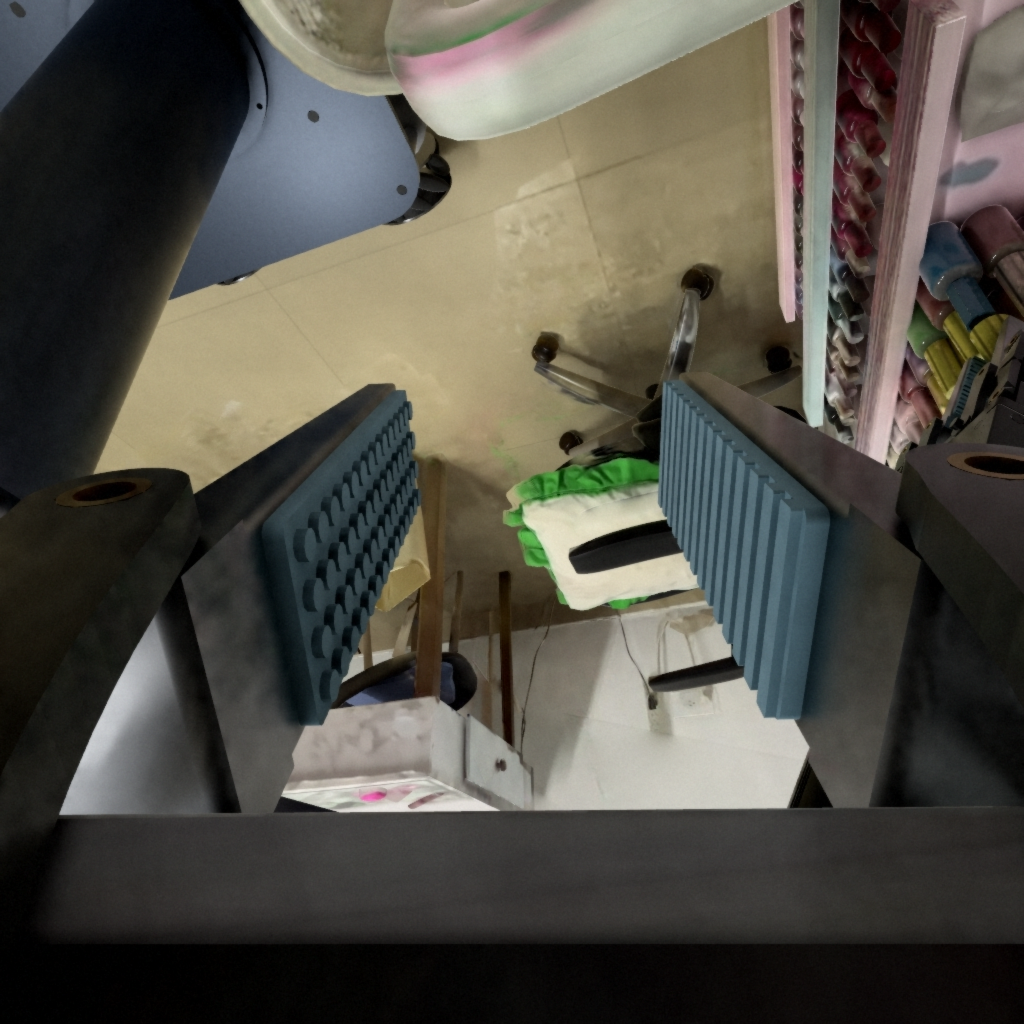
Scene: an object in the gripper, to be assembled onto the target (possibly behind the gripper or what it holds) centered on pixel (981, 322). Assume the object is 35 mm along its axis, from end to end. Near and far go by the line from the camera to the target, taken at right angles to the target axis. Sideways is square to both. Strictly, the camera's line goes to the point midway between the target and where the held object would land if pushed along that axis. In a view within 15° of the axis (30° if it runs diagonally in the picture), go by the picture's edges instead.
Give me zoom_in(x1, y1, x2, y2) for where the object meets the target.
zoom_in(924, 290, 1024, 390)
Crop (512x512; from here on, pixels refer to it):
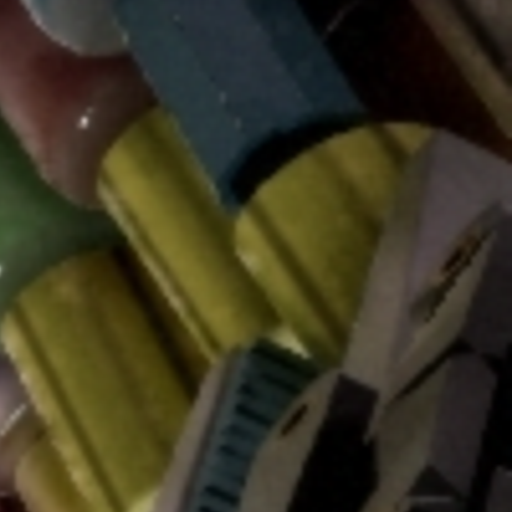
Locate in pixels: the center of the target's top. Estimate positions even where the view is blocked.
[295, 164]
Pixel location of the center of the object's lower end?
[336, 194]
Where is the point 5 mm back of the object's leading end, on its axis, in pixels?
[357, 224]
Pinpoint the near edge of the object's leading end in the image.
[308, 147]
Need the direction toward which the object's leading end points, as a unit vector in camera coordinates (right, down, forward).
[-0.08, -0.83, 0.56]
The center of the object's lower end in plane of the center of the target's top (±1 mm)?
no
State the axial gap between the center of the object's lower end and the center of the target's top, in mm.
5.0 mm
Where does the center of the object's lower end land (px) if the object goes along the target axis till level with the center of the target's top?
[318, 165]
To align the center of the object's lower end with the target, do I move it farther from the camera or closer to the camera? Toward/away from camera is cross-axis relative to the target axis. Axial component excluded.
closer
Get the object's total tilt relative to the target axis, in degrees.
4°
